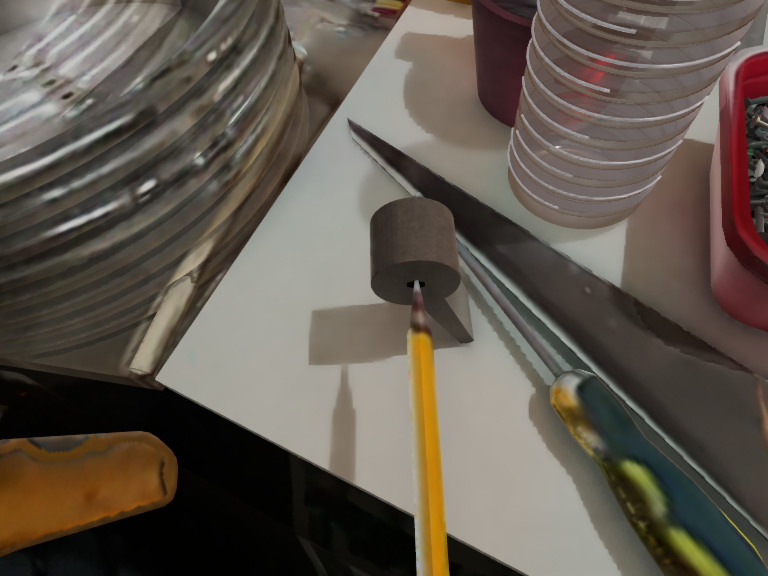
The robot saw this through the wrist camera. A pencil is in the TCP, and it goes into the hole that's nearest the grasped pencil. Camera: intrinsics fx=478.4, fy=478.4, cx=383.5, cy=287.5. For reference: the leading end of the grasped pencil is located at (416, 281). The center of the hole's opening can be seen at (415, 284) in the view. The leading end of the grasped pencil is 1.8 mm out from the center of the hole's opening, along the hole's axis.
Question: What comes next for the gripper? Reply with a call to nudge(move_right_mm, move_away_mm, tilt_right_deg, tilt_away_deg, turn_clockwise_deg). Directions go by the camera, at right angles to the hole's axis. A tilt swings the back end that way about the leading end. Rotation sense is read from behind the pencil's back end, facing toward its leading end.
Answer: nudge(-0.4, 6.0, 1, 0, 0)

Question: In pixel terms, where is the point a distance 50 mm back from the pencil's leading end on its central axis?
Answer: (423, 396)

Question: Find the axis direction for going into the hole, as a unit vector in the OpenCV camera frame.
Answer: [-0.03, -0.87, 0.50]

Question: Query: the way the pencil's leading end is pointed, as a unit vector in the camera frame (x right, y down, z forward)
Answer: [-0.02, -0.87, 0.50]

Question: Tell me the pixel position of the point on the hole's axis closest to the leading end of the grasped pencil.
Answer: (416, 288)

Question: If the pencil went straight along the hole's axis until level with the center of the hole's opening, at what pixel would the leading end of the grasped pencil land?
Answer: (416, 277)

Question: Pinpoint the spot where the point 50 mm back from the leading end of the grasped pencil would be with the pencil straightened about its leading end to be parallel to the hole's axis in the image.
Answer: (424, 396)
